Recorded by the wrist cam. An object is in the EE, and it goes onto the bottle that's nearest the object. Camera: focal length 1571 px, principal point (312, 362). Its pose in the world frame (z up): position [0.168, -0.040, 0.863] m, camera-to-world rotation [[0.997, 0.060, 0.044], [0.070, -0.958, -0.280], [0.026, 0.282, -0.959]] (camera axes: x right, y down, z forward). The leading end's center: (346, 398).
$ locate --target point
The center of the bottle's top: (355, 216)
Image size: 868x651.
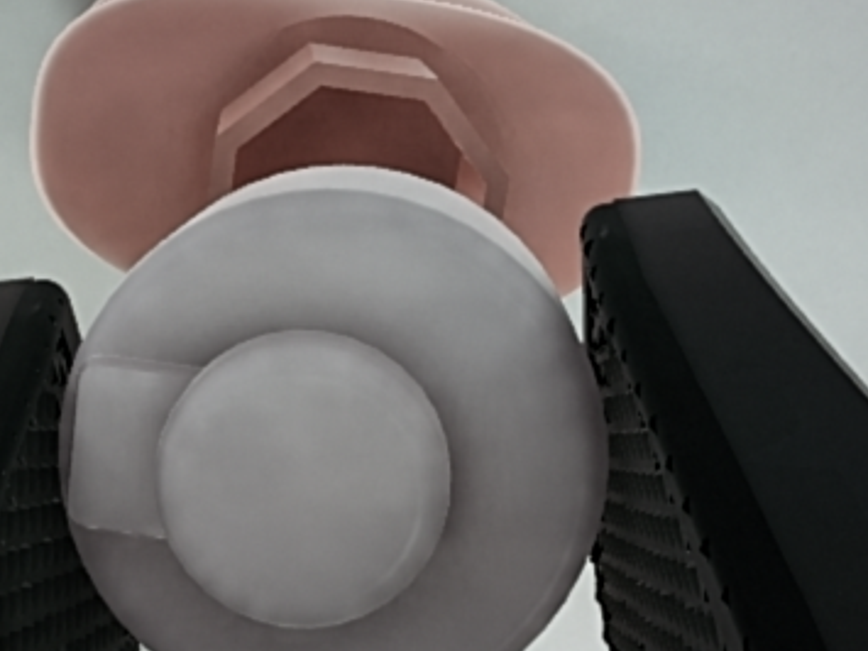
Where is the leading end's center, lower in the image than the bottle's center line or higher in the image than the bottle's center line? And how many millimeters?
6.6 mm lower
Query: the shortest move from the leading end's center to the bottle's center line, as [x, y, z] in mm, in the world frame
[0.9, 6.6, 0.0]
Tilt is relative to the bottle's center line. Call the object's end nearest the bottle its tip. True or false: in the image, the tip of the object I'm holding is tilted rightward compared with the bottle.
True
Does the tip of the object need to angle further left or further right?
Further left
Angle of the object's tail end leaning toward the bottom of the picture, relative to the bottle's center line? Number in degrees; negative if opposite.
-5
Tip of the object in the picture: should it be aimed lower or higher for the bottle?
higher
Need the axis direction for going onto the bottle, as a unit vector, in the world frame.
[0.00, 0.00, -1.00]
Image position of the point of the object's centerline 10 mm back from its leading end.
(334, 446)
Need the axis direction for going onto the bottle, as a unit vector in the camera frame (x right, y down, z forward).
[-0.03, -0.28, 0.96]
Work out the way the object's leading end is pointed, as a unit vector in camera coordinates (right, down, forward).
[0.08, -0.20, 0.98]
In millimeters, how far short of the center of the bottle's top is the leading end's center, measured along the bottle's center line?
Unclear from nearly end-on: roughly 12 to 23 mm. A look from the side would settle it.
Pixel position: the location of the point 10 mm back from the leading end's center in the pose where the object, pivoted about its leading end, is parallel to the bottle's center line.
(355, 462)
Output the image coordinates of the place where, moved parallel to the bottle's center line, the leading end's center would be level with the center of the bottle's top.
(333, 316)
